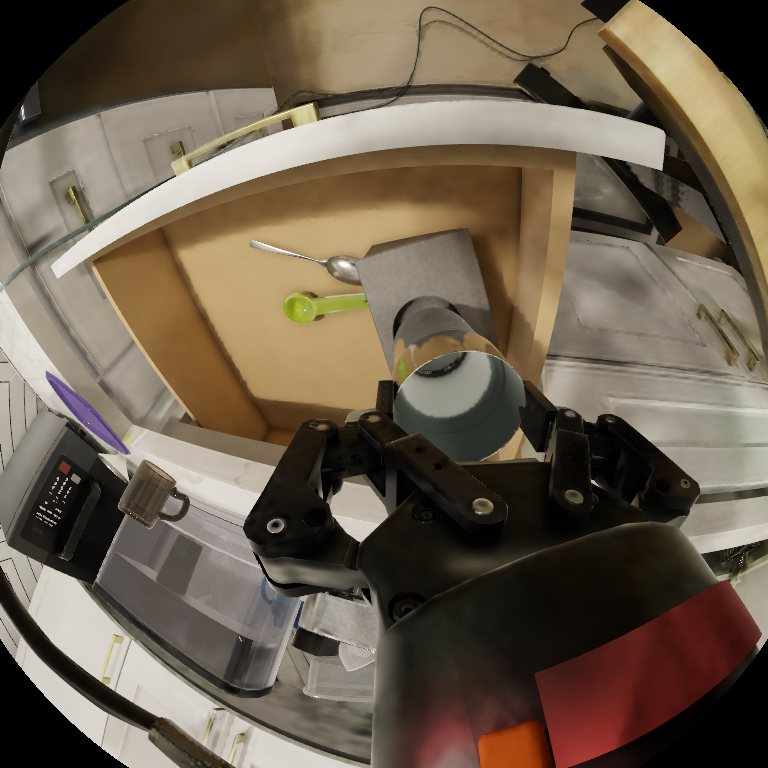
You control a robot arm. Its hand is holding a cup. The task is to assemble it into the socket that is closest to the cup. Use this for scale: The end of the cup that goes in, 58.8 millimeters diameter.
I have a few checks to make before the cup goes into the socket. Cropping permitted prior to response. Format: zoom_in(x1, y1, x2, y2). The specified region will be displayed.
zoom_in(300, 290, 500, 490)
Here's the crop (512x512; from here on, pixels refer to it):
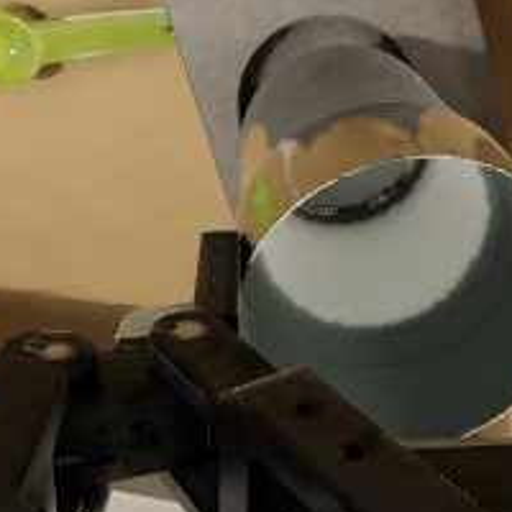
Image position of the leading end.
[339, 134]
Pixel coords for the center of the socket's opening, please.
[329, 107]
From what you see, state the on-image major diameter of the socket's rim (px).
186
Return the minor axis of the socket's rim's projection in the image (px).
182
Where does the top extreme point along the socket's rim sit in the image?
[332, 14]
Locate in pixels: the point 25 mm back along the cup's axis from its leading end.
[352, 168]
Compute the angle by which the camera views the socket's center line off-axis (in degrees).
11.4
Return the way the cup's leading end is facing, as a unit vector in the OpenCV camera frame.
[-0.01, -0.47, 0.88]
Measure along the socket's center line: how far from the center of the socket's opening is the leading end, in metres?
Can't tell exactly from nearly end-on: about 0.0180 to 0.0450 m. A side view would help.
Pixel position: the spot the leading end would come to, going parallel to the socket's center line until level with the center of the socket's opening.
[335, 118]
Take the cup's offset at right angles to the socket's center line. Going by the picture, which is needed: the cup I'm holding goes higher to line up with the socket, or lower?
higher
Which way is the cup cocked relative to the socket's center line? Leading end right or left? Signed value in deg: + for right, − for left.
-6.2
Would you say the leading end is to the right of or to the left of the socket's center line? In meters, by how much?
0.0020 m right
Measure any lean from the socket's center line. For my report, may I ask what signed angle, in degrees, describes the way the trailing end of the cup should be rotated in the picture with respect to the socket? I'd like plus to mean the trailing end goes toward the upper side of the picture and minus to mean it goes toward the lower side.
+7.6°
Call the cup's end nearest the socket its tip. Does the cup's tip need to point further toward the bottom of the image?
Yes
